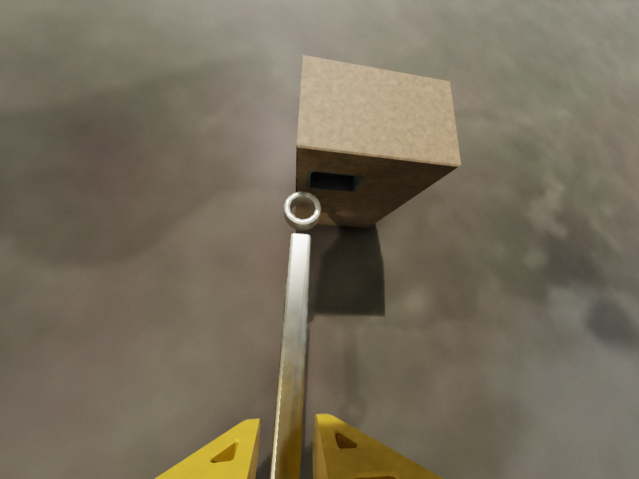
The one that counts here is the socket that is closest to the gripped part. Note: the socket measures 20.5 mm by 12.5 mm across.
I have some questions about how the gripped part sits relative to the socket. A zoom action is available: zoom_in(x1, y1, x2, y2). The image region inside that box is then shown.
zoom_in(210, 120, 390, 300)
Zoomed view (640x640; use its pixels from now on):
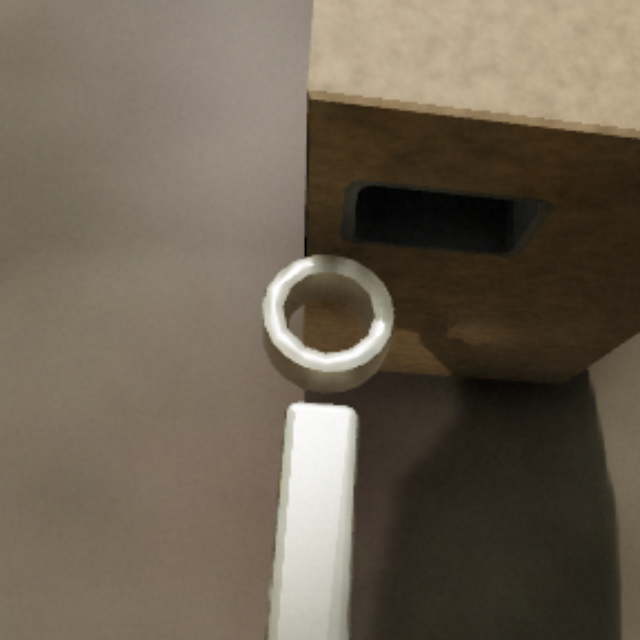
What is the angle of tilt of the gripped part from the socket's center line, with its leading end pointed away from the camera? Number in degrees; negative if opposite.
+6
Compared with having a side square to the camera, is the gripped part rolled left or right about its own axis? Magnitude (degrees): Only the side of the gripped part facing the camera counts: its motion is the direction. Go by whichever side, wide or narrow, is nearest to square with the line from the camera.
1 degree right
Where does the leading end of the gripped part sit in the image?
(331, 267)
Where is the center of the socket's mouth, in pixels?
(441, 222)
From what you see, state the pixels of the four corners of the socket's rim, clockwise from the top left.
(359, 184), (544, 203), (509, 254), (350, 239)
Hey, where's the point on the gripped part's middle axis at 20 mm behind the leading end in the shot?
(320, 428)
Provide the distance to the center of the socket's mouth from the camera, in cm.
8.2 cm
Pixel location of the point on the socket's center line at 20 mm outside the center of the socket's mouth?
(437, 386)
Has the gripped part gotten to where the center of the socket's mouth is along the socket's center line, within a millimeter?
no
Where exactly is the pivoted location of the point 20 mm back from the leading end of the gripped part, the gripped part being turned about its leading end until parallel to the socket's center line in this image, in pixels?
(321, 433)
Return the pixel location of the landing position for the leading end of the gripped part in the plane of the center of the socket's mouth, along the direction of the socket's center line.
(333, 224)
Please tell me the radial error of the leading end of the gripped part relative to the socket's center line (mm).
12.8
